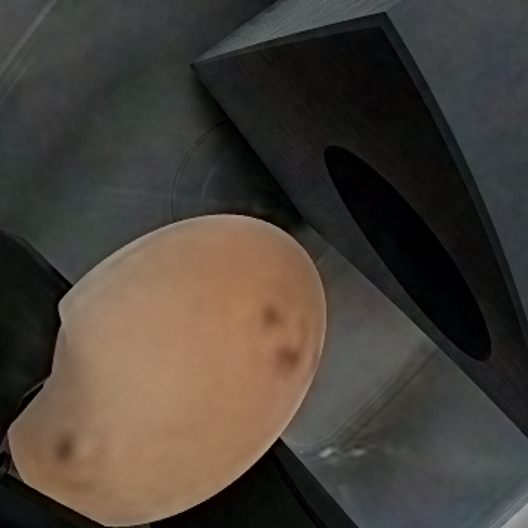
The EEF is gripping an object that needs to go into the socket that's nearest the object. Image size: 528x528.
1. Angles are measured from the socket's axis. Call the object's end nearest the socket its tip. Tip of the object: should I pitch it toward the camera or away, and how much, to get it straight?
Toward, 5°
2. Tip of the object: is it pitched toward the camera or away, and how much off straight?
Away, 5°
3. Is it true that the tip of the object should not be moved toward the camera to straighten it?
No
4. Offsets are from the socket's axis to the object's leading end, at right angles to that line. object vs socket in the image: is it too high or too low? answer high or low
high
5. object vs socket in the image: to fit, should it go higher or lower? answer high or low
low
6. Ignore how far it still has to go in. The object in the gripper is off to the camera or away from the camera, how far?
Away from the camera, 2.2 mm.
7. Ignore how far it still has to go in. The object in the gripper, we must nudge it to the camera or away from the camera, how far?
To the camera, 2.2 mm.
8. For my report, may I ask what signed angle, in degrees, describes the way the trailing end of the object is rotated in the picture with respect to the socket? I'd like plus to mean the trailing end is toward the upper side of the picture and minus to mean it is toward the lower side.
-9°
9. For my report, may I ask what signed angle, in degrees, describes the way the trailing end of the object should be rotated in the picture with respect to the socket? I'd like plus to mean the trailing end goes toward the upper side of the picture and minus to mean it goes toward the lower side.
+9°
